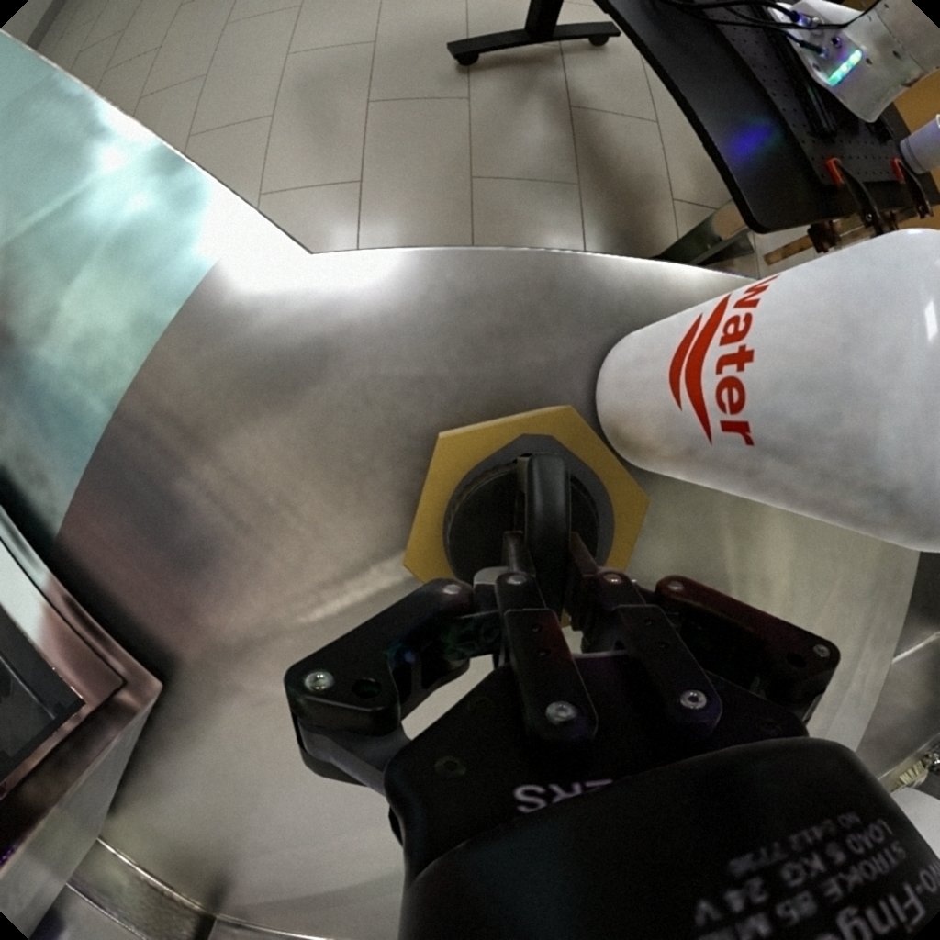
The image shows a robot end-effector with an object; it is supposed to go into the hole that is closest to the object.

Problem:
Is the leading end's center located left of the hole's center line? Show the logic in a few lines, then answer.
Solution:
Leading end at (518, 532), hole at (531, 533)
Gap along the axis ≈ 0.9 mm
Pushed straight in, it lands at (517, 531)
Its miss has a component of 13.7 px left
Scale that way ≈ 2.01 px/mm
Offset = 13.7 / 2.01 = 6.8 mm
Answer: yes
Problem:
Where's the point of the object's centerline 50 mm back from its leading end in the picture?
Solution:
(538, 566)
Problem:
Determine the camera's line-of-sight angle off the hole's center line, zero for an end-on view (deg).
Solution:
19°
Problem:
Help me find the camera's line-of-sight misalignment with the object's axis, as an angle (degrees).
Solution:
18°
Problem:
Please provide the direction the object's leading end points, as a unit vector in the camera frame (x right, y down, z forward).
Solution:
[-0.05, -0.13, 0.99]
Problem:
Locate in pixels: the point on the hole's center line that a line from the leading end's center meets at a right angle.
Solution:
(531, 533)
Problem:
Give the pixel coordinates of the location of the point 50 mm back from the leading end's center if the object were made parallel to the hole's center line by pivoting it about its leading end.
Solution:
(539, 565)
